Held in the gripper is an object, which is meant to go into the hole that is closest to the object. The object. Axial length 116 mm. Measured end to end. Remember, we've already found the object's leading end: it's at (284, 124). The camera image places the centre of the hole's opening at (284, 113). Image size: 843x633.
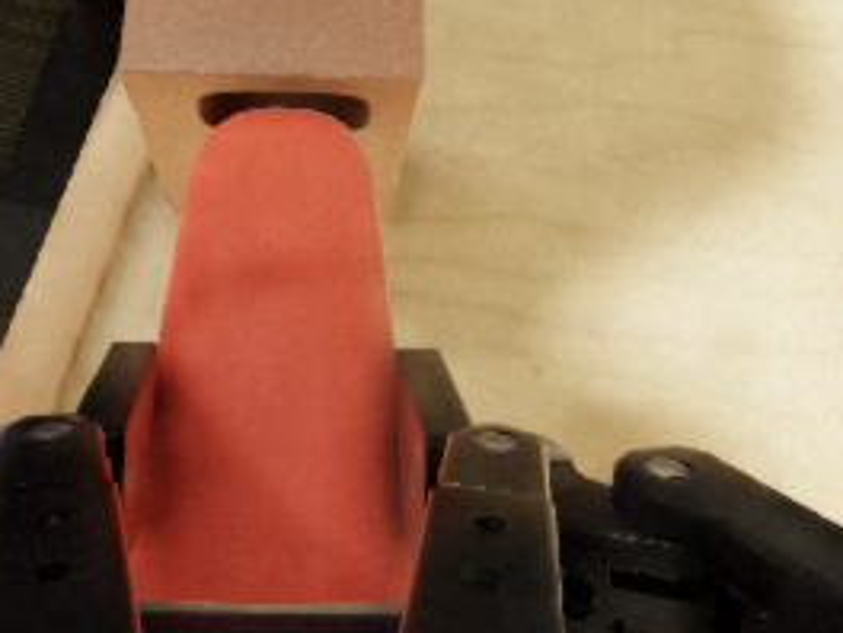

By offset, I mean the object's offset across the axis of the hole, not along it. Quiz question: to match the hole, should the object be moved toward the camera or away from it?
Away from it
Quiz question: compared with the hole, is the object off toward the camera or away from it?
Toward it
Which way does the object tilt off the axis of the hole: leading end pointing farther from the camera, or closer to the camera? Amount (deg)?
12.5° farther
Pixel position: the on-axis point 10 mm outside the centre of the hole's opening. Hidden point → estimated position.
(282, 159)
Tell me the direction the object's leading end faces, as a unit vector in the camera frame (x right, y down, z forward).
[0.00, -0.79, 0.61]
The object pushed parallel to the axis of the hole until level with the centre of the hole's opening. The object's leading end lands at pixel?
(285, 94)
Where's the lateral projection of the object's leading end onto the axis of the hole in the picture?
(283, 142)
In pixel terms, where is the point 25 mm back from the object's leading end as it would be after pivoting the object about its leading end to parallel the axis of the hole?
(279, 250)
